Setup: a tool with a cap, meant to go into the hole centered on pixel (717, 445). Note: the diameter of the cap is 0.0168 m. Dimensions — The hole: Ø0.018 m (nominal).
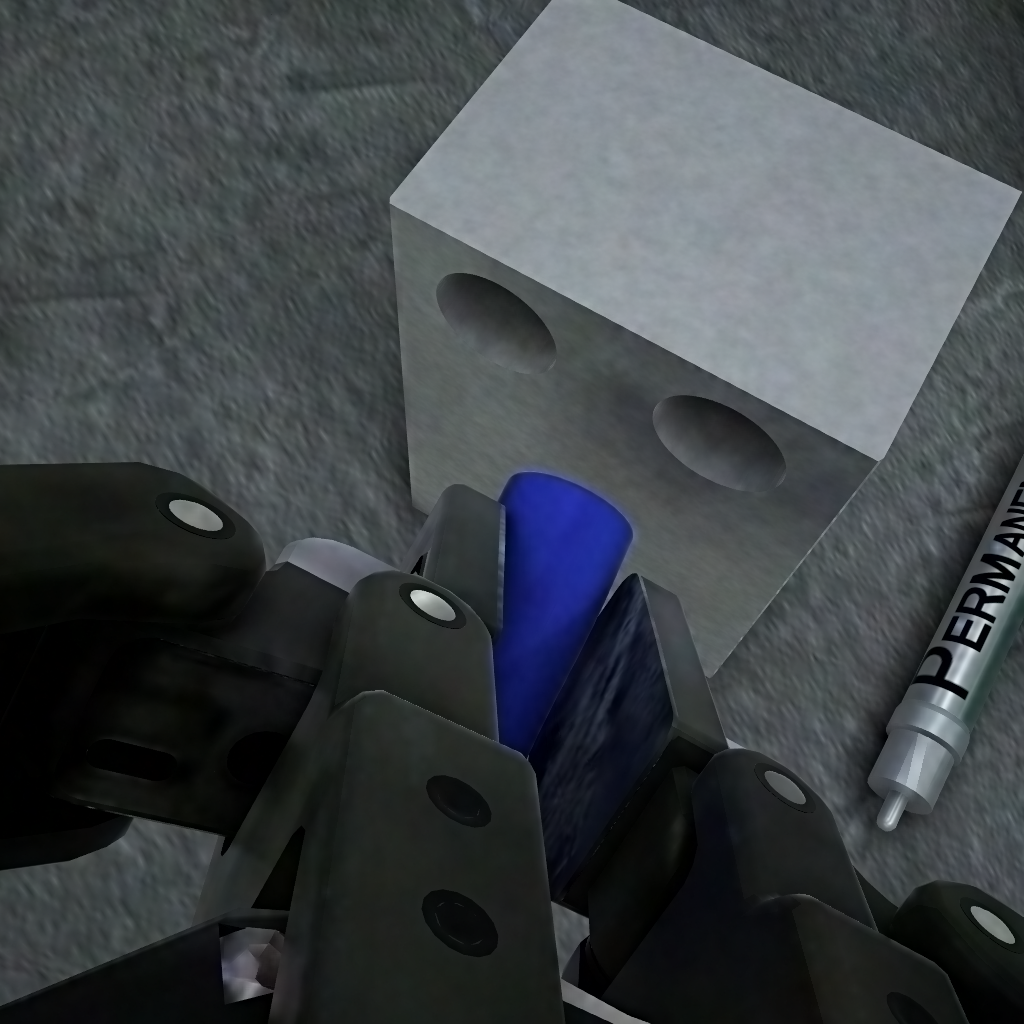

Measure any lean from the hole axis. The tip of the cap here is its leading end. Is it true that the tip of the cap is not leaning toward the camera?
No

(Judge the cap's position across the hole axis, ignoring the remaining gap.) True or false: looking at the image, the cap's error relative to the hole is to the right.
False

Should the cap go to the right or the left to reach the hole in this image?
The right

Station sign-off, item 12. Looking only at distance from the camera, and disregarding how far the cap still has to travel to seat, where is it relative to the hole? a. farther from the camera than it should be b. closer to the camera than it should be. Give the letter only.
a

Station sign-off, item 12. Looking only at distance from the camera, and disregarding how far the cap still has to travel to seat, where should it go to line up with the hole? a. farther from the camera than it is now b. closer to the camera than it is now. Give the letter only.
b

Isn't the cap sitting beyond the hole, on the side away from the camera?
Yes

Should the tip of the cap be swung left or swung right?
It should be swung right.

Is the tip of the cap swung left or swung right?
It's swung left.
